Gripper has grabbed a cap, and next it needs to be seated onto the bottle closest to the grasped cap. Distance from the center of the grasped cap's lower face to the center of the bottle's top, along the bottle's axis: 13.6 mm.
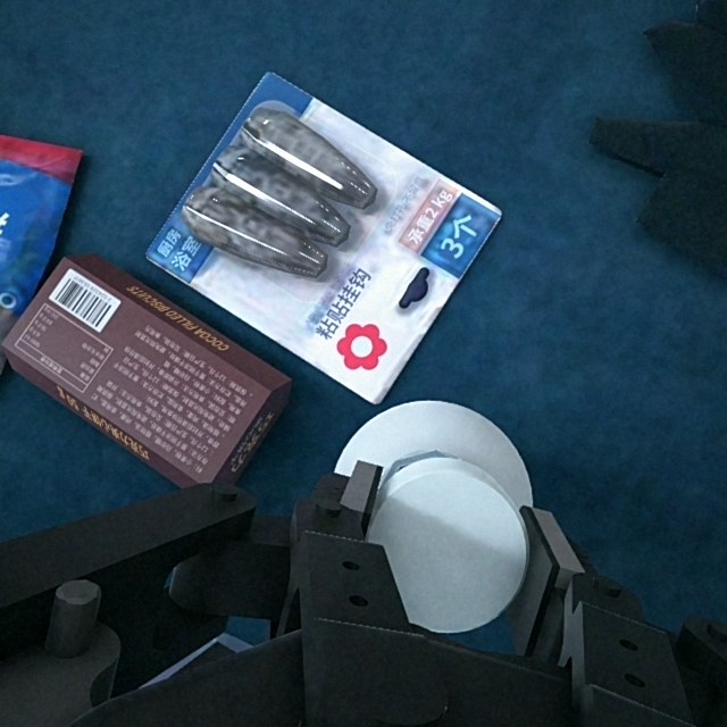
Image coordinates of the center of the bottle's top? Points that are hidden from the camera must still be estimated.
(430, 507)
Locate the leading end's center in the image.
(442, 531)
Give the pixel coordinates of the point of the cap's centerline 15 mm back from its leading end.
(445, 547)
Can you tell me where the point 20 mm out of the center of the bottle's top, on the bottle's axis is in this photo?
(430, 510)
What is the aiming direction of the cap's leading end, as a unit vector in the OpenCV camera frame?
[0.07, 0.03, 1.00]
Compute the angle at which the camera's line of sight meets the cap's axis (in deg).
13.2°
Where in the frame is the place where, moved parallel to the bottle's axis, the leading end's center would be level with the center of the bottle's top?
(441, 528)
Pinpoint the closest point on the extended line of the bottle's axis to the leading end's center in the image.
(430, 509)
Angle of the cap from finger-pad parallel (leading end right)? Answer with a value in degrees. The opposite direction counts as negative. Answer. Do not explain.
1.0
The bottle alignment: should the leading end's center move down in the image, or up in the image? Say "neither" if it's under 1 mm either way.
up
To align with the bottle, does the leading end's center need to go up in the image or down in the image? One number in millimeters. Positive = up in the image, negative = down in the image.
5
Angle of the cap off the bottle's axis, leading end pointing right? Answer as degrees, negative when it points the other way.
-1.5
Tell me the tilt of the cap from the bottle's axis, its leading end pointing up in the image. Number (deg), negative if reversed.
8.9
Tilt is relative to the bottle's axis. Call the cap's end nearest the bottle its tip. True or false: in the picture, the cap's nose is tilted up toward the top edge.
True
